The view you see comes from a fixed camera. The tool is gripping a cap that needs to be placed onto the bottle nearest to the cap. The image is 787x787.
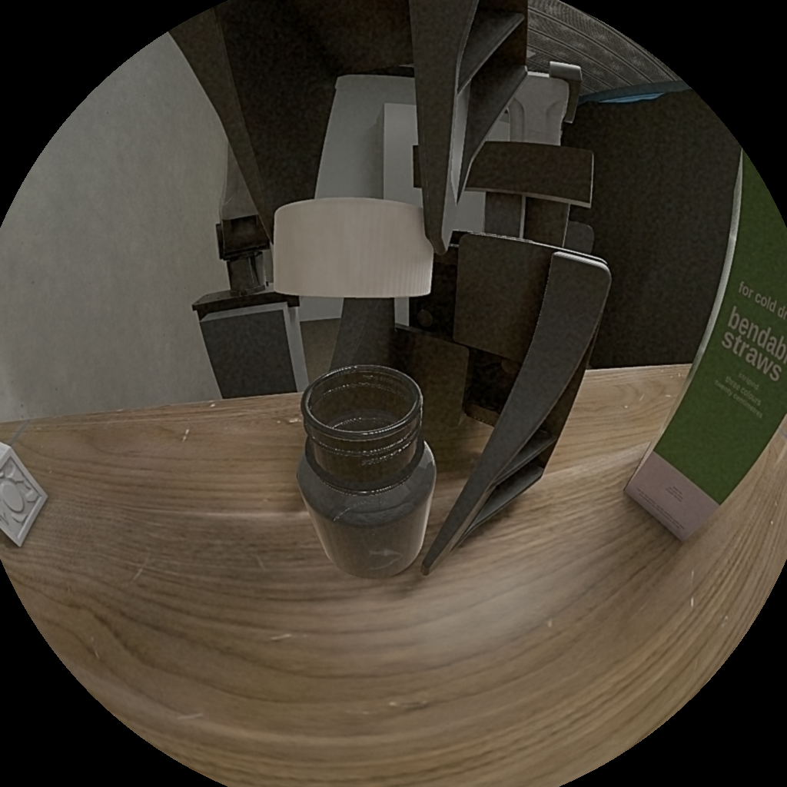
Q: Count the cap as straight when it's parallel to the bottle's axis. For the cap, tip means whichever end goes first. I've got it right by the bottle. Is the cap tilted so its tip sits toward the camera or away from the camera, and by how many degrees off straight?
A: Tip toward the camera, 8°
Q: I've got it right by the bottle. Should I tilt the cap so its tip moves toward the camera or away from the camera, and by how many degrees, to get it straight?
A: Tip away from the camera, 8°
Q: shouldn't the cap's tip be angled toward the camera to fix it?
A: no
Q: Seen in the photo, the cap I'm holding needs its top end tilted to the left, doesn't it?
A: Yes
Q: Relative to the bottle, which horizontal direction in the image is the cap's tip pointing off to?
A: Left
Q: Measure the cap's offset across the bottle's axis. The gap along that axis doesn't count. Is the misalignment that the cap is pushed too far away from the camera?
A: Yes
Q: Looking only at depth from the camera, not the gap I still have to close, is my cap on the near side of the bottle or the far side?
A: It's on the far side.
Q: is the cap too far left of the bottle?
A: yes
